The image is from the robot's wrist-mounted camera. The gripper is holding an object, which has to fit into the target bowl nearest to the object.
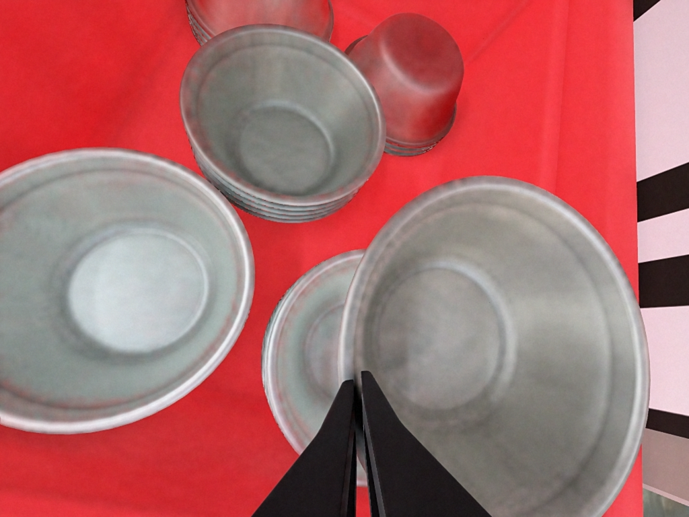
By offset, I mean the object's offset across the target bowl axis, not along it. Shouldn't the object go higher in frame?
No
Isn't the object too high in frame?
Yes
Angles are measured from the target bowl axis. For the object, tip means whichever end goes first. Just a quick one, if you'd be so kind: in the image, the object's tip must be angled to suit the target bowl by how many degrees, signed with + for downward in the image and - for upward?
+5°
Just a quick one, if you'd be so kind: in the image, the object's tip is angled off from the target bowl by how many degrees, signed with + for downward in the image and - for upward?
-5°
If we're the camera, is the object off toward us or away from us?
away from us
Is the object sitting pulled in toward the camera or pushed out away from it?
Pushed out away from the camera, 18 mm.
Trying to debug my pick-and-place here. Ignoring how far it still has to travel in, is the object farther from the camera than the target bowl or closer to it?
Farther
